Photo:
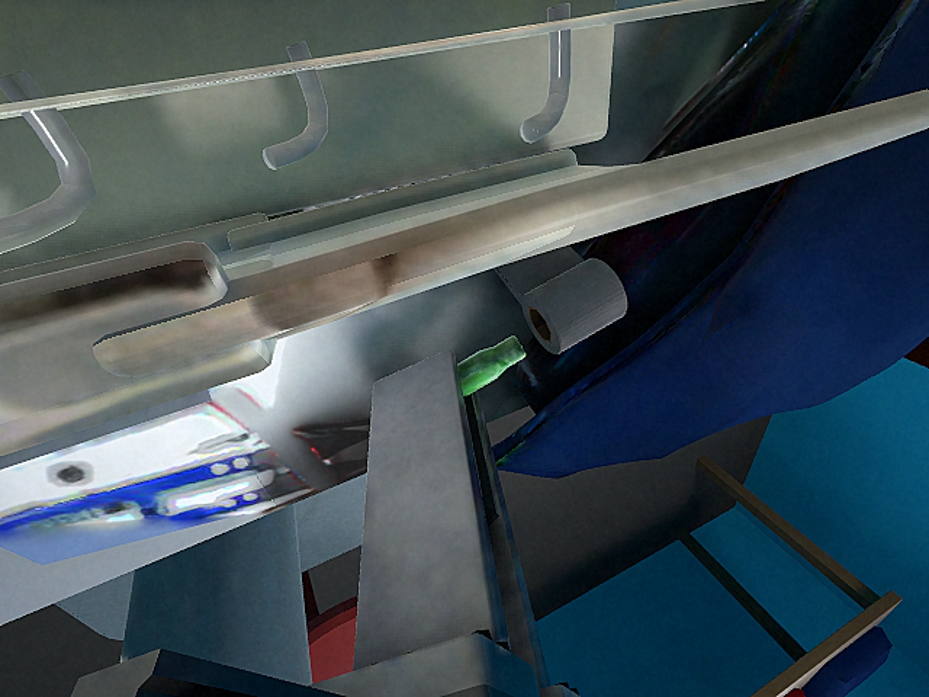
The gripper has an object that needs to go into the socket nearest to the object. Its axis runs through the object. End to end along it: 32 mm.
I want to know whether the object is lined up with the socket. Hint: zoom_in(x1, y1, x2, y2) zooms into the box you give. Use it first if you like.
zoom_in(430, 280, 580, 430)
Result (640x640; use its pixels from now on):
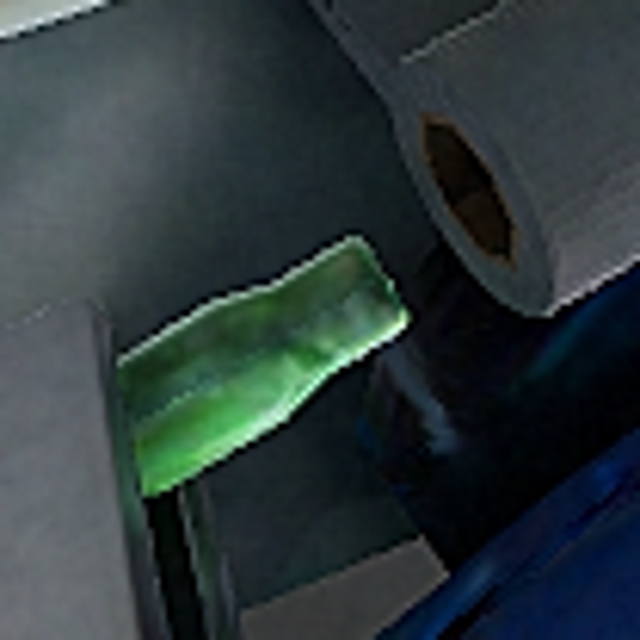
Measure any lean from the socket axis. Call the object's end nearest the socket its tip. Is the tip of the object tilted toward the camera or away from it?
toward
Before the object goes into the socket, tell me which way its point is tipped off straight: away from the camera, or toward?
Toward
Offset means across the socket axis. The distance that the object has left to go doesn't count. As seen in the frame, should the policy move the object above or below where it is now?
Above
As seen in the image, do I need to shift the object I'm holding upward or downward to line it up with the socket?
upward
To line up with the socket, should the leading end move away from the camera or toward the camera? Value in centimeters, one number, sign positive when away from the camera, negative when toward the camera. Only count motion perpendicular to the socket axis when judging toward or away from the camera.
-0.9
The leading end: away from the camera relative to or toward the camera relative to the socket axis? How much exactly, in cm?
away, 0.9 cm
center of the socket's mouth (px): [467, 190]
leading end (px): [385, 277]
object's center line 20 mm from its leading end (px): [170, 407]
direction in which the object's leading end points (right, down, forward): [0.85, -0.52, -0.13]
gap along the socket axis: 0.6 cm
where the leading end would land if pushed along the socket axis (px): [453, 238]
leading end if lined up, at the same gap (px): [395, 231]
